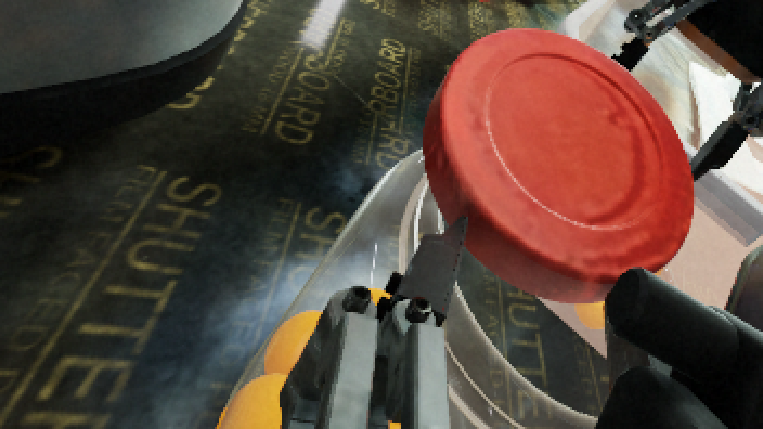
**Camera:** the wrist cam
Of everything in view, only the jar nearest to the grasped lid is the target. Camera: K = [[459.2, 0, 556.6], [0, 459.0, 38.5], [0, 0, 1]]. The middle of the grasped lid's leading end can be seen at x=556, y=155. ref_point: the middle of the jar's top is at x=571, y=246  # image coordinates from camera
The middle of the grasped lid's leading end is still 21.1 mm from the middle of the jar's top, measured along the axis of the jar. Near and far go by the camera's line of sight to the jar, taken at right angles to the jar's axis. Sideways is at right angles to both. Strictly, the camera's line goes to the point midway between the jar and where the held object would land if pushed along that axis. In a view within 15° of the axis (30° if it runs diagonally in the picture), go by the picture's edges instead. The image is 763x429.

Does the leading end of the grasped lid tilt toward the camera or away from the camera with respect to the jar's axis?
away
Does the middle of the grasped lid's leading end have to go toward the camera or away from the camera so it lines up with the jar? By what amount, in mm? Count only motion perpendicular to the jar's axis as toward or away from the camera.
toward, 11 mm
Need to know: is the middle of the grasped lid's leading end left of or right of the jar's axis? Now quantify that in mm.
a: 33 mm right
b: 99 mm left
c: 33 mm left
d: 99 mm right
c
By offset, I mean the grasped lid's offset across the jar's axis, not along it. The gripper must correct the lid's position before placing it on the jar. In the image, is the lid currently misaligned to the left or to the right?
To the left
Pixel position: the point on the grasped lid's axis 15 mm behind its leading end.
x=571, y=138
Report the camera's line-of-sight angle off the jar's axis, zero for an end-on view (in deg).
53 degrees
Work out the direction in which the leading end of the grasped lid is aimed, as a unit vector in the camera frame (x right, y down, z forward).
[-0.46, 0.67, 0.58]
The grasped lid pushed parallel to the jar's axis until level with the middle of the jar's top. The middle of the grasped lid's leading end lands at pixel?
x=532, y=183
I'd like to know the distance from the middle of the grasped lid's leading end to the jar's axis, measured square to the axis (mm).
35 mm
